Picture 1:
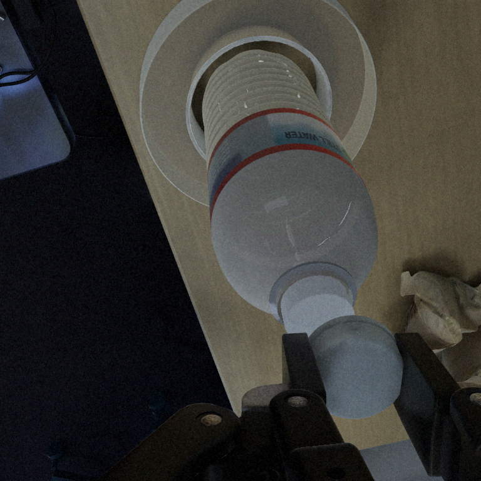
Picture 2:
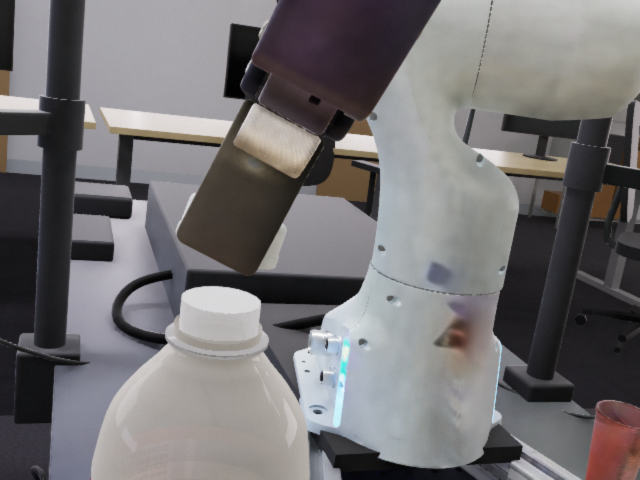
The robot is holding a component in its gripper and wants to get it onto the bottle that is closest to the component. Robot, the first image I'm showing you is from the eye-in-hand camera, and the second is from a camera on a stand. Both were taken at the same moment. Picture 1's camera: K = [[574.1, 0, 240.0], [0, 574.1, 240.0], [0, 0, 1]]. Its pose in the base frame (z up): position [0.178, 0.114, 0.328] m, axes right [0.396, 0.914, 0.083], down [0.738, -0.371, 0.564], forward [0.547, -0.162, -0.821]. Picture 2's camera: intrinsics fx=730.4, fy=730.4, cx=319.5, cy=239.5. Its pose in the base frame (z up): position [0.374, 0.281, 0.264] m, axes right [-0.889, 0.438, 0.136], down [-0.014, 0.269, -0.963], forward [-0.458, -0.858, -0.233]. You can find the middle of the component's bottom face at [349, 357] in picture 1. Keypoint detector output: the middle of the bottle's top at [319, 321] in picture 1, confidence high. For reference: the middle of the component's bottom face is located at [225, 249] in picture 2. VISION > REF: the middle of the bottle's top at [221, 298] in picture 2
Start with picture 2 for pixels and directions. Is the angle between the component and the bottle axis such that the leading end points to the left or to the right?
left
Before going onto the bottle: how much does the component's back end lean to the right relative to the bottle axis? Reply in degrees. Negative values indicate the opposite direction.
14
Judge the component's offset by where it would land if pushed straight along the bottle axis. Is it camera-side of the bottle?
Yes.
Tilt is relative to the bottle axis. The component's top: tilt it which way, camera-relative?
Toward the camera.
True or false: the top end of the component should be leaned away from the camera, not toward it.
False
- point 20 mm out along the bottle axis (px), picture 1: [333, 369]
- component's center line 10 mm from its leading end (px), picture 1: [356, 377]
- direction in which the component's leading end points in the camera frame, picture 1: [0.00, -0.36, 0.93]
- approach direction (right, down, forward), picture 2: [-0.14, 0.96, 0.23]
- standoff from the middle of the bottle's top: 16 mm
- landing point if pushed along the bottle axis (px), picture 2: [219, 305]
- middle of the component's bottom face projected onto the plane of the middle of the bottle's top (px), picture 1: [337, 320]
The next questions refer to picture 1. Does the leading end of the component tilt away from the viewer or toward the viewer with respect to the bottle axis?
away
